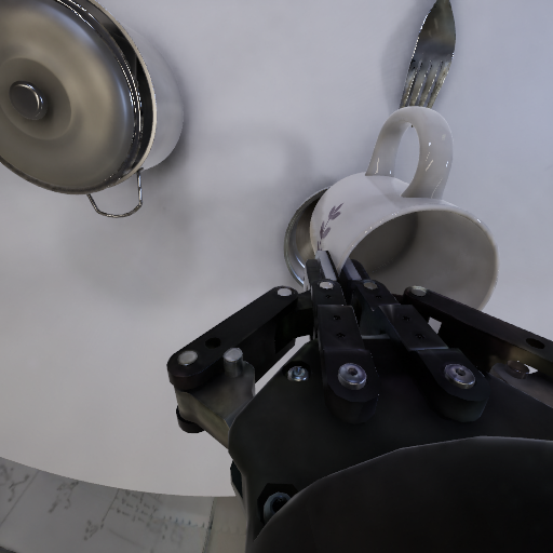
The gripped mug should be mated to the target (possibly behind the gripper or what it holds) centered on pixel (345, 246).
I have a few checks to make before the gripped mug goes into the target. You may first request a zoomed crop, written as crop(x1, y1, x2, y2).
crop(230, 70, 480, 320)
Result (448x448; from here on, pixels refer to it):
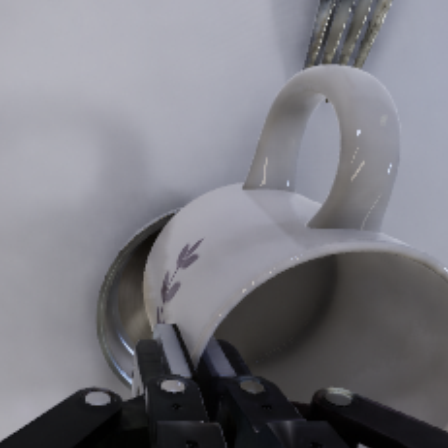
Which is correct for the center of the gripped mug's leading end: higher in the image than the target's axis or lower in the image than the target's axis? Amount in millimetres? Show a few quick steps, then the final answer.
Leading end at (238, 282), target at (207, 317)
Gap along the axis ≈ 0.5 mm
Pushed straight in, it lands at (237, 281)
Its miss has a component of 35.7 px up in the image
Scale that way ≈ 2.18 px/mm
Offset = 35.7 / 2.18 = 16.4 mm
Answer: 16.4 mm higher
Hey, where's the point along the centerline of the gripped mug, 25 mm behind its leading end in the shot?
(255, 301)
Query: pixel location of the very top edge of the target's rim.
(218, 209)
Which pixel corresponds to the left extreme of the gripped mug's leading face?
(142, 282)
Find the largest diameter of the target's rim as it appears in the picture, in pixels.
215
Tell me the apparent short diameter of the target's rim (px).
189
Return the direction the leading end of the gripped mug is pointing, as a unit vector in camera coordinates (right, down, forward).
[-0.01, -0.45, 0.89]
